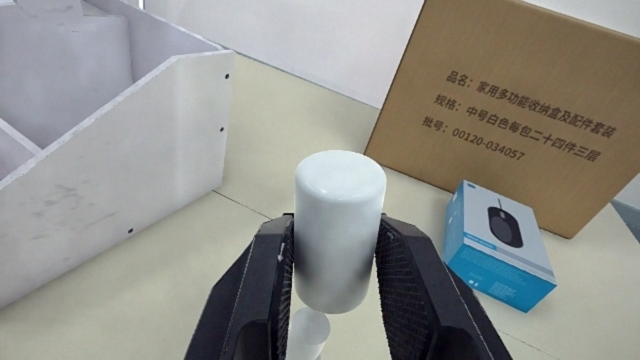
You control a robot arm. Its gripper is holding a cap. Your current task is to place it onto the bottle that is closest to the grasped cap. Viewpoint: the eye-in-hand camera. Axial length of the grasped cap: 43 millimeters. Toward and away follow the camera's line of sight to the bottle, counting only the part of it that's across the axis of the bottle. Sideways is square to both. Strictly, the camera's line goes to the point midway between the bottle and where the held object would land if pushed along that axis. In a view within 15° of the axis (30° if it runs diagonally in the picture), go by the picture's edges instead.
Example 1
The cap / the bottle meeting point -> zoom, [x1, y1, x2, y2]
[260, 110, 510, 360]
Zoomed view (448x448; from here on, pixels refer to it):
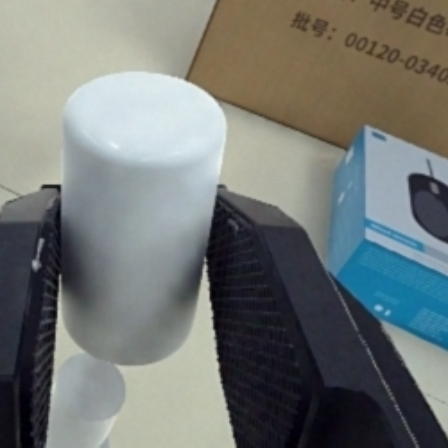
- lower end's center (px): (127, 307)
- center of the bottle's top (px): (92, 383)
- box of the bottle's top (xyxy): [57, 350, 127, 419]
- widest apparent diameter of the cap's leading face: 134 px
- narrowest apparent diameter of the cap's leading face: 109 px
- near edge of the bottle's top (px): (78, 414)
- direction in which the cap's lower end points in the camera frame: [-0.04, 0.83, 0.55]
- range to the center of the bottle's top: 12.6 cm
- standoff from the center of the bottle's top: 22.8 mm
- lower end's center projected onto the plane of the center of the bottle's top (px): (96, 376)
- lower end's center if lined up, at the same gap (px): (123, 314)
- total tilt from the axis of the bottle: 13 deg
